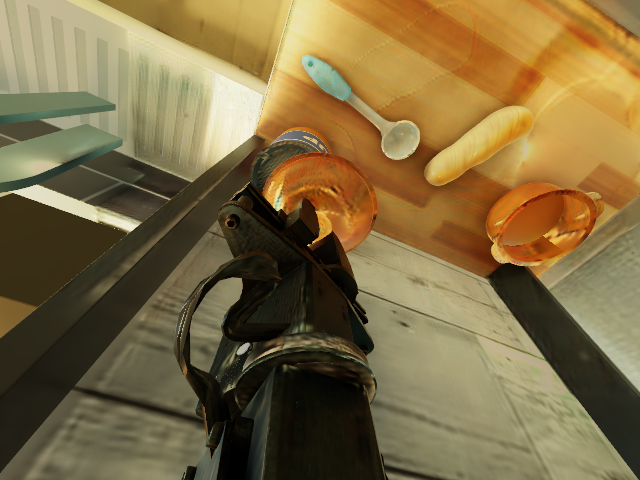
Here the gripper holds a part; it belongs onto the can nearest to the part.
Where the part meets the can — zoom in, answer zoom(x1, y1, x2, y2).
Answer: zoom(210, 130, 420, 340)
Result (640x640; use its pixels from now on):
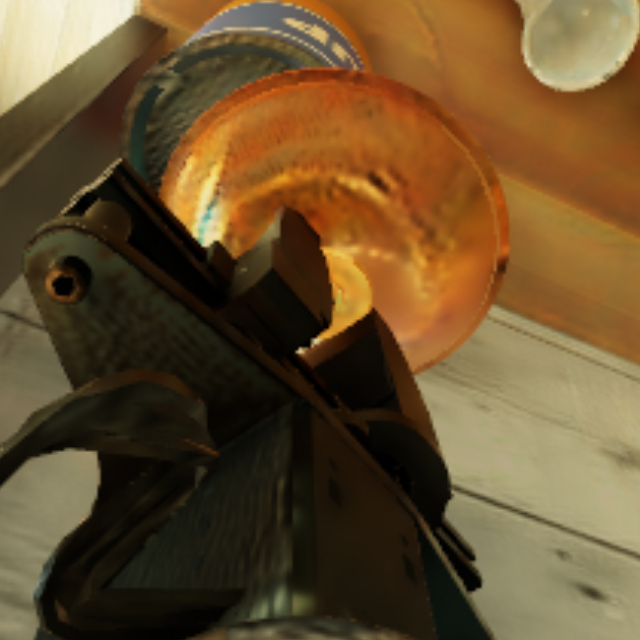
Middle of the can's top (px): (246, 168)
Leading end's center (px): (330, 247)
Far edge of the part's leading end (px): (287, 382)
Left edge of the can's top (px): (118, 130)
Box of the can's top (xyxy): [118, 33, 373, 281]
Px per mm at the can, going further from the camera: 3.6
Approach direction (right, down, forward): [0.05, -0.52, 0.85]
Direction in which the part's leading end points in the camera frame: [0.08, -0.54, 0.84]
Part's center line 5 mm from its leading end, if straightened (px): (329, 257)
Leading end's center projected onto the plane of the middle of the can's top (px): (336, 206)
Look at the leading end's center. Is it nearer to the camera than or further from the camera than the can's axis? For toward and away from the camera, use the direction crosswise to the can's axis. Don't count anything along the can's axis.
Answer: Further
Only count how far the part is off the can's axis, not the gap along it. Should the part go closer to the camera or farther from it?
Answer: Closer
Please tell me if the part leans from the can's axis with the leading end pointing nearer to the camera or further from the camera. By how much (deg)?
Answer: Nearer, 1 deg
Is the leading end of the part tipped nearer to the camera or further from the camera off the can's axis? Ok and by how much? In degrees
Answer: Nearer, 1 deg
